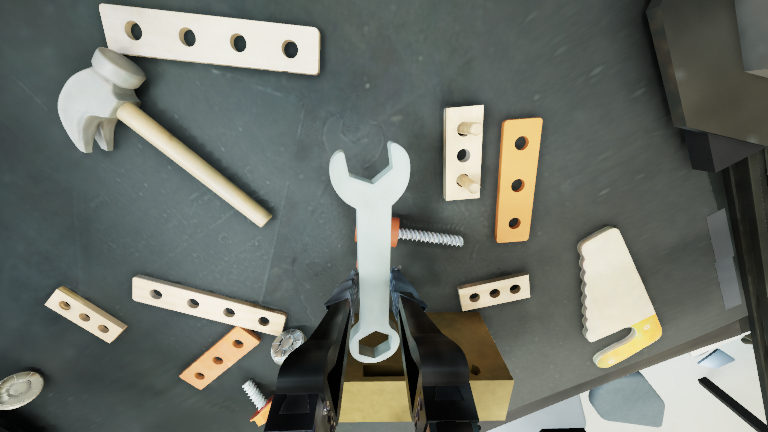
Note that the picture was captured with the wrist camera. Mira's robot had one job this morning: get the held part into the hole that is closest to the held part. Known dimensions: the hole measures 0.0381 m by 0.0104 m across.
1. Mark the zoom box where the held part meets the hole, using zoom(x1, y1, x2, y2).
zoom(230, 162, 500, 432)
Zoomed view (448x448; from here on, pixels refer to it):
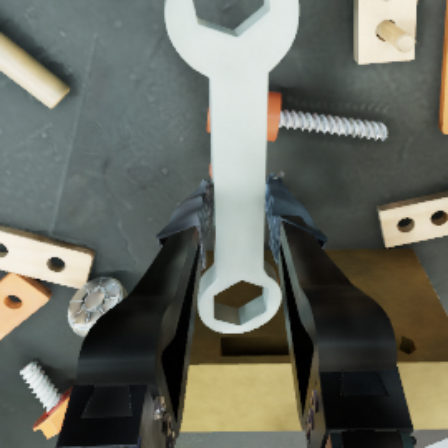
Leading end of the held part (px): [239, 324]

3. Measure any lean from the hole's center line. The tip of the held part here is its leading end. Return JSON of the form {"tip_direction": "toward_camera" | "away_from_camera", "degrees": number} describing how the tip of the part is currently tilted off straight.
{"tip_direction": "away_from_camera", "degrees": 3}

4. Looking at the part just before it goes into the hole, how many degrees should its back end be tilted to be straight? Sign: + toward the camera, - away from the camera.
-3°

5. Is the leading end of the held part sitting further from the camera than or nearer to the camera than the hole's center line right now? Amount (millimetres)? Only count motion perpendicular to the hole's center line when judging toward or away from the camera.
5.1 mm nearer

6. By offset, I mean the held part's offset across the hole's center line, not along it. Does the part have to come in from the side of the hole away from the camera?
No
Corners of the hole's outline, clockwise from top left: [220, 337], [295, 336], [297, 355], [219, 356]
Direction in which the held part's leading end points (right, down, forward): [-0.01, 0.92, 0.39]

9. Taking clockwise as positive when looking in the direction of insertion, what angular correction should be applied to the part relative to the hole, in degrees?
10°

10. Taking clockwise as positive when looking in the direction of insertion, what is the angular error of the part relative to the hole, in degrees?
-10°

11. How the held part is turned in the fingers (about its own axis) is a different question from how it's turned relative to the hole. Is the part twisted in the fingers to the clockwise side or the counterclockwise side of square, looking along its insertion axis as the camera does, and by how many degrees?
the counterclockwise side, 10 degrees

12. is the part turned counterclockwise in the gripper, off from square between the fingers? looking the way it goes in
yes
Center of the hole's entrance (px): [258, 346]
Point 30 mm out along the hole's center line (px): [258, 299]
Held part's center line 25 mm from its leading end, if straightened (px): [238, 282]
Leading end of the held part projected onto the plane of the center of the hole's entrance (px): [240, 356]
